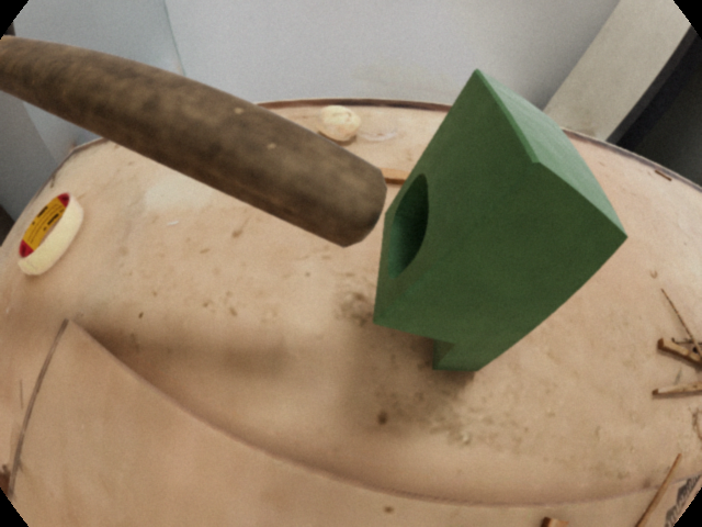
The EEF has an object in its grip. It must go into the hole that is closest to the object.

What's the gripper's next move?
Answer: Swing the object's tail end 8° toward the bottom of the picture and 4° further from the camera, pivoting on its leading end. Then push it straight in.

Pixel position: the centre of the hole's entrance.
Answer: (406, 224)

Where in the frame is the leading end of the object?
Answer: (372, 212)

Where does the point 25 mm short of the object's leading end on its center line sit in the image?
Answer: (288, 169)

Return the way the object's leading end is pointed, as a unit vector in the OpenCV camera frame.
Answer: [0.87, 0.41, 0.27]

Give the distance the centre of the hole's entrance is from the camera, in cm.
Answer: 8.0 cm

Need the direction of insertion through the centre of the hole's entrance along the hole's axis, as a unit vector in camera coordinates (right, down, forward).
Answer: [0.94, 0.30, 0.18]

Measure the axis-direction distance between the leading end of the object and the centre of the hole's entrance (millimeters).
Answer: 10

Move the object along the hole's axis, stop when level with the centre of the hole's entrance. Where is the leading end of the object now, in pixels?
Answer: (406, 224)

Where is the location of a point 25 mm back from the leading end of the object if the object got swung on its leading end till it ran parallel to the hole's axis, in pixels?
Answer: (284, 183)

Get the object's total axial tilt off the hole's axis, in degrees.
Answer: 9
